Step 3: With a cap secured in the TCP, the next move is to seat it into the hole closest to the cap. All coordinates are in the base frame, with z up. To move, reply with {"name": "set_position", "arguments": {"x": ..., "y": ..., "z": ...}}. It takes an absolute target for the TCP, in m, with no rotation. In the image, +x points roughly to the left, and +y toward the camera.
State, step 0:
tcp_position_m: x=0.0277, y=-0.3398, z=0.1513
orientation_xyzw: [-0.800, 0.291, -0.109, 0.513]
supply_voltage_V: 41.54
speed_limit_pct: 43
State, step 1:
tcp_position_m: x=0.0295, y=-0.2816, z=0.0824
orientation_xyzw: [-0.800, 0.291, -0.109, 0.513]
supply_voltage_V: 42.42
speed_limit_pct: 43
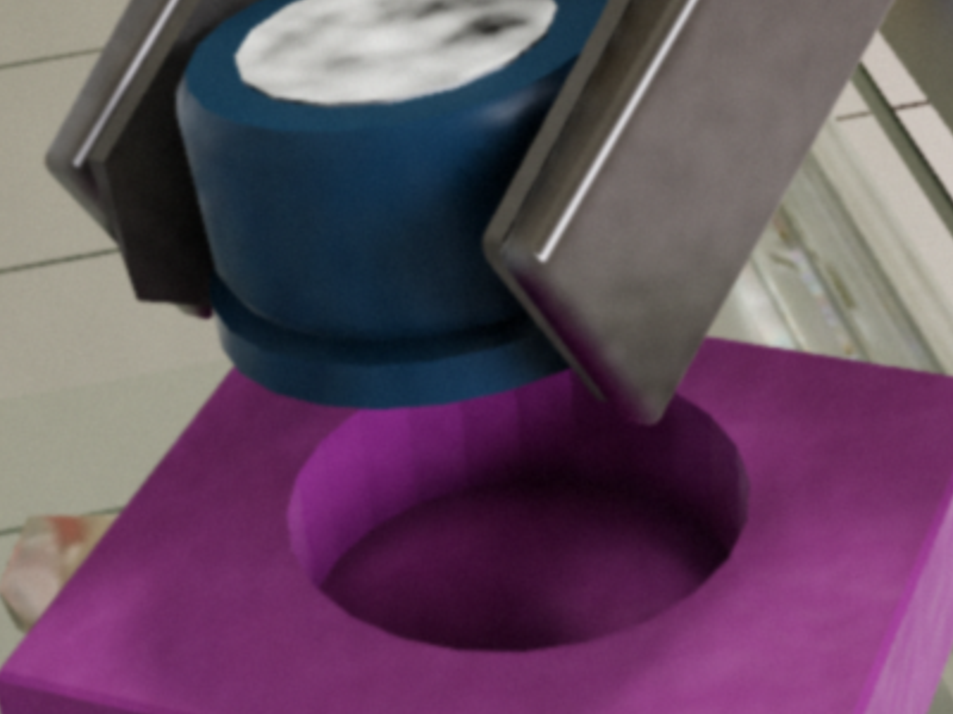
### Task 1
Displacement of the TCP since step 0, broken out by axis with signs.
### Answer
x=0.0018, y=0.0582, z=-0.0689

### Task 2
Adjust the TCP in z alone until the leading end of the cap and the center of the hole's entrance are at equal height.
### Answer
{"name": "set_position", "arguments": {"x": 0.0295, "y": -0.2816, "z": 0.0593}}

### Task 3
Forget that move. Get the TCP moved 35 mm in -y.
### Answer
{"name": "set_position", "arguments": {"x": 0.0295, "y": -0.3166, "z": 0.0824}}
